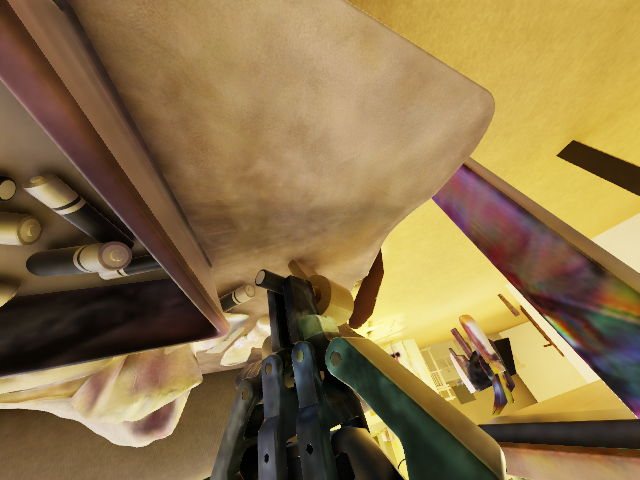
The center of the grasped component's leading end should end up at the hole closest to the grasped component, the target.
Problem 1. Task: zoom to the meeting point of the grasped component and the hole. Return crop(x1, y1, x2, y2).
crop(250, 250, 350, 350)
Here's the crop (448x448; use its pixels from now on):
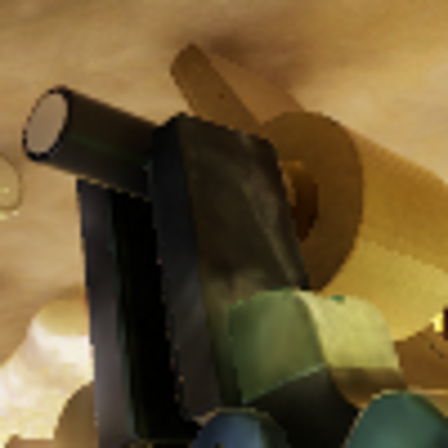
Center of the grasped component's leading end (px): (275, 205)
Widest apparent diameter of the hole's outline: 93 px
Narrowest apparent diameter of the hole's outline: 69 px
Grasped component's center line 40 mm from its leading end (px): (73, 132)
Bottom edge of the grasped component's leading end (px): (263, 237)
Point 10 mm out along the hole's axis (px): (242, 191)
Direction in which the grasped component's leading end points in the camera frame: [0.63, 0.42, 0.66]
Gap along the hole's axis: 1.4 mm
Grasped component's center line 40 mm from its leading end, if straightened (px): (83, 133)
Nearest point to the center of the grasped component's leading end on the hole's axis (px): (276, 204)
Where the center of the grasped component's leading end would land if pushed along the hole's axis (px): (280, 208)
